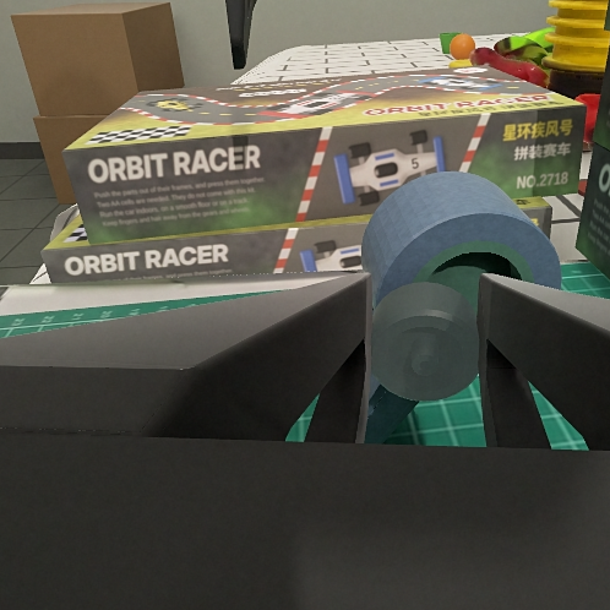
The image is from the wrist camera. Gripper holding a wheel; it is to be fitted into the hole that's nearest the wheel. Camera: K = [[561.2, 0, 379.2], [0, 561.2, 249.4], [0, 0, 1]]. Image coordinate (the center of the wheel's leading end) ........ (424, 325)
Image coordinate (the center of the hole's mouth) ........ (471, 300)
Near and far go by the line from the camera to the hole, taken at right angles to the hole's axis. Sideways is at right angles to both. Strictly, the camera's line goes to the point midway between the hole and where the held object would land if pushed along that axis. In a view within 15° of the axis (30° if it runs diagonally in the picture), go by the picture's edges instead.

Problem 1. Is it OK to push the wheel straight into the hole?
Not yet. Tilt the wheel's rear end 11° right and 6° away from the camera, pivoting on its leading end. Move the wheel 11.1 mm right and 6.1 mm away from the camera. Then guide it straight in.
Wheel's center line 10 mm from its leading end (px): (424, 356)
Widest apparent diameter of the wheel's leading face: 106 px
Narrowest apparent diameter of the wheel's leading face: 87 px
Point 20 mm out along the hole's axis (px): (503, 357)
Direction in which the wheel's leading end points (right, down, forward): [0.06, -0.45, 0.89]
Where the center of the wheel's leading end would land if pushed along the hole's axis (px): (414, 301)
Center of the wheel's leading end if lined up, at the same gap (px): (484, 323)
